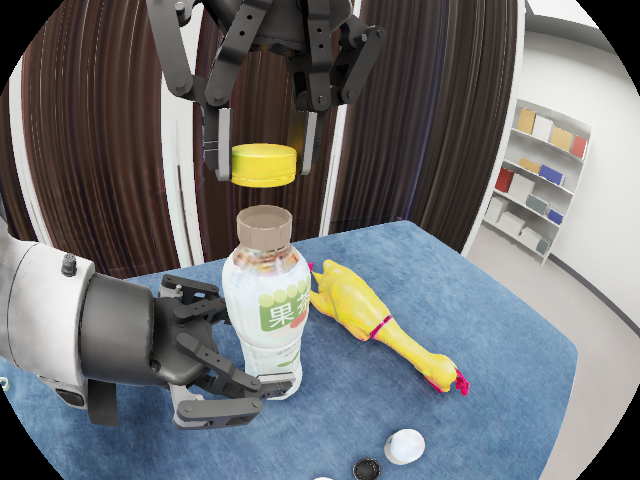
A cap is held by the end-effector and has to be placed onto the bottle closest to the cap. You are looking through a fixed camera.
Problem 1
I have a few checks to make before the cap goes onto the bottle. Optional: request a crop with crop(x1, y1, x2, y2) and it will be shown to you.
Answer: crop(200, 130, 330, 260)
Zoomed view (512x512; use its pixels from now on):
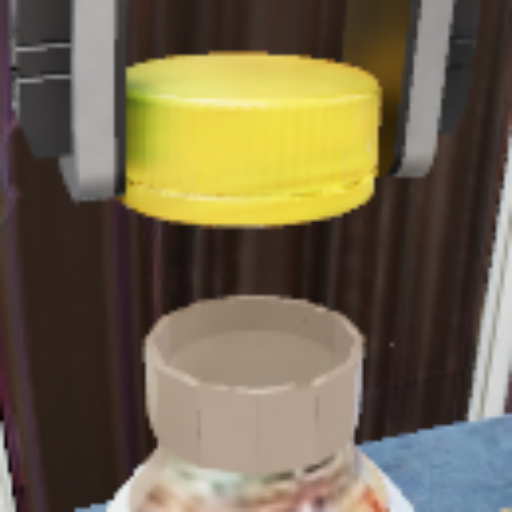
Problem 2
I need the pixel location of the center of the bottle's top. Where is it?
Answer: (254, 339)
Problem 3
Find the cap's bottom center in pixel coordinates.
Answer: (241, 184)
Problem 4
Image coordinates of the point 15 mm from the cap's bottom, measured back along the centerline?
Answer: (245, 85)
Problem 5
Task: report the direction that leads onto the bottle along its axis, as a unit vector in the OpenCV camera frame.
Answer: [-0.12, 0.85, 0.51]
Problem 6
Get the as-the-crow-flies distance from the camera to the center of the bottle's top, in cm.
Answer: 14.6 cm
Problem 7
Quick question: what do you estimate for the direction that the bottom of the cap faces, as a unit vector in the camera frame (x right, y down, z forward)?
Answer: [-0.11, 0.85, 0.51]
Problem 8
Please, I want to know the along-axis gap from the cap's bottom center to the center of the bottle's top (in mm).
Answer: 22.7 mm
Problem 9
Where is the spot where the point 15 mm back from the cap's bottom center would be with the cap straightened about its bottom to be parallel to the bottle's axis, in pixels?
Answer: (245, 85)
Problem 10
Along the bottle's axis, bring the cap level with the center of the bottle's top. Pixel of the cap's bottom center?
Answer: (239, 322)
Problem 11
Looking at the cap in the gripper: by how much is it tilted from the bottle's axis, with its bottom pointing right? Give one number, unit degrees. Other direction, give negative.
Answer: 0
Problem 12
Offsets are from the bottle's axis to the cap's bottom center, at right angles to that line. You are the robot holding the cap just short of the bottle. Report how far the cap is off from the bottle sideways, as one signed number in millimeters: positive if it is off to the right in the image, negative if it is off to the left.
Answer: -2.5 mm
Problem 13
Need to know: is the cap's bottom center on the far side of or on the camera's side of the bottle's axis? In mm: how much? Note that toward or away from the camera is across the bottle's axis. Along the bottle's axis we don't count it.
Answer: Far side, 5.9 mm
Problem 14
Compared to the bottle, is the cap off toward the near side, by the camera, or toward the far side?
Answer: Toward the far side, 5.9 mm.
